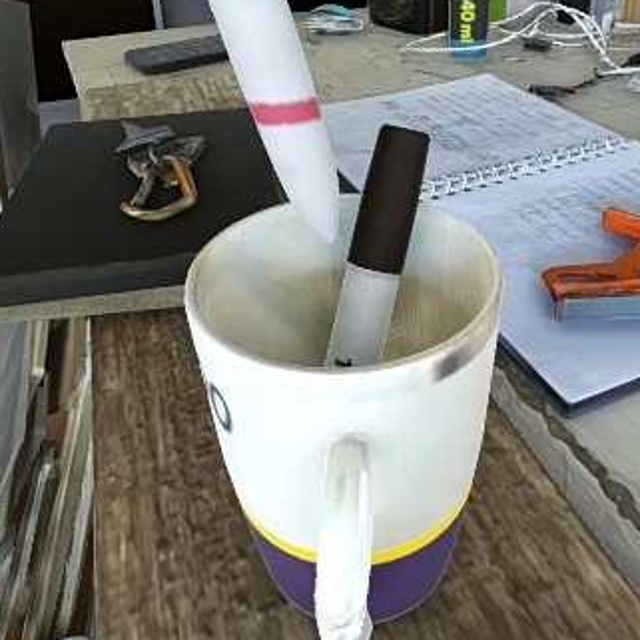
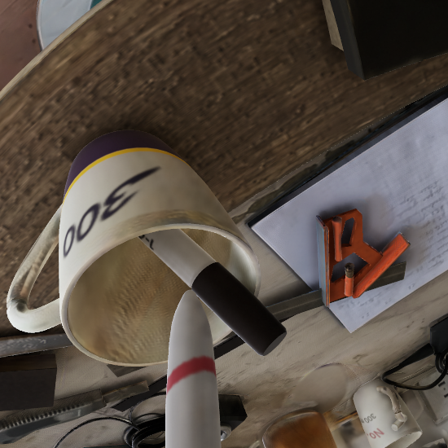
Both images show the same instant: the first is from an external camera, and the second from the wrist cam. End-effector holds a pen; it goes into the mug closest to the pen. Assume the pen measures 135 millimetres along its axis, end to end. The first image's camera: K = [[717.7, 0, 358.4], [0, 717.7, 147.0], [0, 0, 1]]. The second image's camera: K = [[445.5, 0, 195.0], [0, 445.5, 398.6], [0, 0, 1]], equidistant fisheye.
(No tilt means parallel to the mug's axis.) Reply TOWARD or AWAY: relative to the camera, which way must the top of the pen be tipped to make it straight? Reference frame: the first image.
AWAY

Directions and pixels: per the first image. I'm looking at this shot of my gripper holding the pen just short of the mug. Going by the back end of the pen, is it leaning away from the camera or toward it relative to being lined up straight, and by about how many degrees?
Toward the camera, 13°

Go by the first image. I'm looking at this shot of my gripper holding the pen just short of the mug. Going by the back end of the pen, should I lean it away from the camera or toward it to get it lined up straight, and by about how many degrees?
Away from the camera, 13°

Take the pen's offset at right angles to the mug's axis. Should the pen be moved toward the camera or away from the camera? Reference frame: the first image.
toward the camera

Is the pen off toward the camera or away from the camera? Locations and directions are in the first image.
away from the camera

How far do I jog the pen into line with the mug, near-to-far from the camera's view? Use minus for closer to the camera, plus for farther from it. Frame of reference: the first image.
-12.4 mm

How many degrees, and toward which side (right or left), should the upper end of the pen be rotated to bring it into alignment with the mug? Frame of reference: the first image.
12° to the right

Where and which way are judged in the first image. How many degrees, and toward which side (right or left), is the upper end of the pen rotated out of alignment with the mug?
12° to the left

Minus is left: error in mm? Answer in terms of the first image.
-2.9 mm

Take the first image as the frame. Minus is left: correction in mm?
2.9 mm

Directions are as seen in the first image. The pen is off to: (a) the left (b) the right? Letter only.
a
